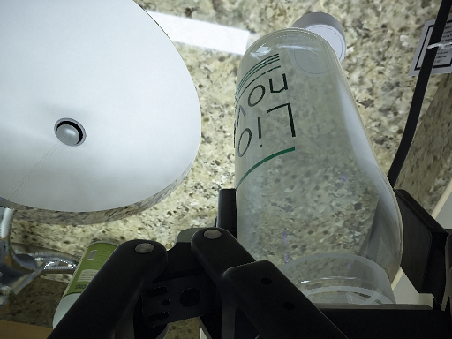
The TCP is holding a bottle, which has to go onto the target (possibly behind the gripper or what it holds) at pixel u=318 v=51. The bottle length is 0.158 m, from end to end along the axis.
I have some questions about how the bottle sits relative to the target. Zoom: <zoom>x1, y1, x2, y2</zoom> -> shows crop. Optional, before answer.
<zoom>160, 0, 400, 240</zoom>
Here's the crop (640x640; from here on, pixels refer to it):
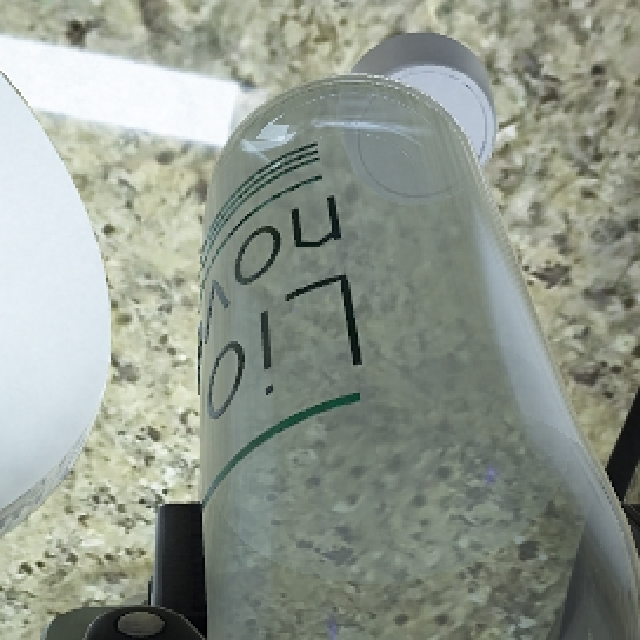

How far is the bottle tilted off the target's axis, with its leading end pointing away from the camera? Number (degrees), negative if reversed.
-11

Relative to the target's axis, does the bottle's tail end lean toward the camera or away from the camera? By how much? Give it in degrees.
away, 11°

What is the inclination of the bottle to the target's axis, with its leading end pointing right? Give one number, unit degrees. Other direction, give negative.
0

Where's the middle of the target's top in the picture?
[422, 136]

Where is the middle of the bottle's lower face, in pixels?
[340, 196]

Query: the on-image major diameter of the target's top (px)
154 px

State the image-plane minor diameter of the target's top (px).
137 px

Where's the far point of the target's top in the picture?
[436, 203]

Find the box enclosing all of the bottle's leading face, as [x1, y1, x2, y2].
[209, 71, 475, 303]

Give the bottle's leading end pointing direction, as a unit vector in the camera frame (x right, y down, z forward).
[0.01, -0.69, 0.72]

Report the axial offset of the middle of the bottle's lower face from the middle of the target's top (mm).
31 mm

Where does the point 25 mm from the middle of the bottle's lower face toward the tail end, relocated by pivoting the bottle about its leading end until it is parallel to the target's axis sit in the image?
[346, 245]

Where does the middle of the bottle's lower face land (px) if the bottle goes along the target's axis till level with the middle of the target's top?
[333, 146]

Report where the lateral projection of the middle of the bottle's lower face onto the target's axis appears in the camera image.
[439, 186]
